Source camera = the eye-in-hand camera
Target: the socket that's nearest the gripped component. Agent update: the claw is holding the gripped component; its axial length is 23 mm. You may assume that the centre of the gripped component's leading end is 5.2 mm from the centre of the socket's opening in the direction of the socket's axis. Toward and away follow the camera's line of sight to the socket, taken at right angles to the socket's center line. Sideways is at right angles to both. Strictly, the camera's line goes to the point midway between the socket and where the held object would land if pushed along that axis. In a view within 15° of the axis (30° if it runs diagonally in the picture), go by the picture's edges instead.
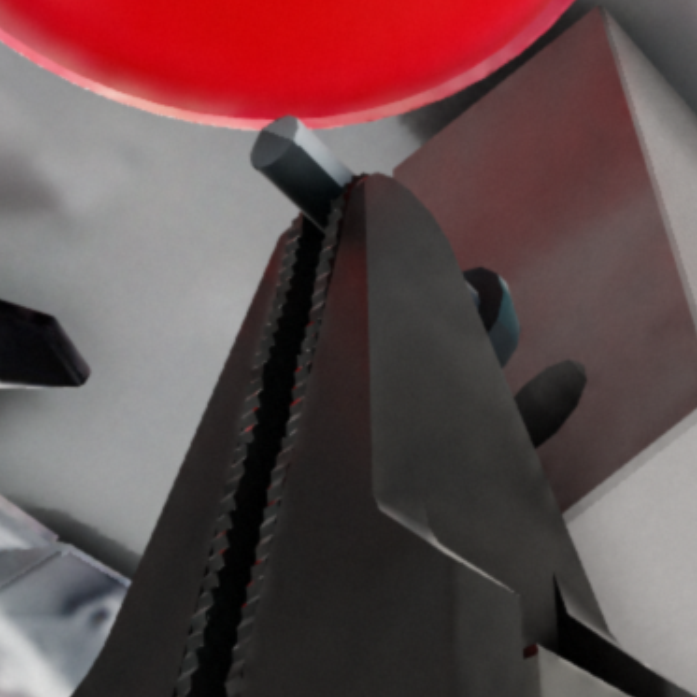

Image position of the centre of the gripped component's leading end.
(493, 349)
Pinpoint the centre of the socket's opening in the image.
(539, 408)
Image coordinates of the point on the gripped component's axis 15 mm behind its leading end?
(343, 206)
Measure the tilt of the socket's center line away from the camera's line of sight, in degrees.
65
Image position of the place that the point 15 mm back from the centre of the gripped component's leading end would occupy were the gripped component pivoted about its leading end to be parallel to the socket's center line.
(340, 186)
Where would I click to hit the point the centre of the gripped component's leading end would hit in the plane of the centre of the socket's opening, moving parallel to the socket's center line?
(544, 404)
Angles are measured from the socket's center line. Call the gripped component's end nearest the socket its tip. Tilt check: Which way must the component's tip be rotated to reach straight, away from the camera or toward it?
The tip must be rotated 11° toward the camera.
